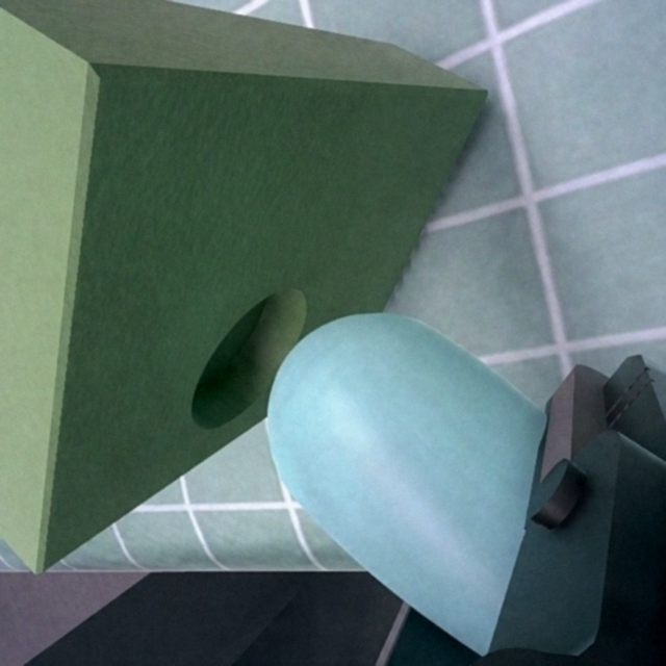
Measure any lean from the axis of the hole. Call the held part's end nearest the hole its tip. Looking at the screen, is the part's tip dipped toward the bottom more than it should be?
No
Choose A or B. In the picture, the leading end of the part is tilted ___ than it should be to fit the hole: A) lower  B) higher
B
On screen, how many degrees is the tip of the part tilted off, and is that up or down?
4°, up
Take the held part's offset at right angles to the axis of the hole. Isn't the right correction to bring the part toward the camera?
No
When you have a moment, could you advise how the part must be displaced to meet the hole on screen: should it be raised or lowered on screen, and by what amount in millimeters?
Lowered, 5.2 mm
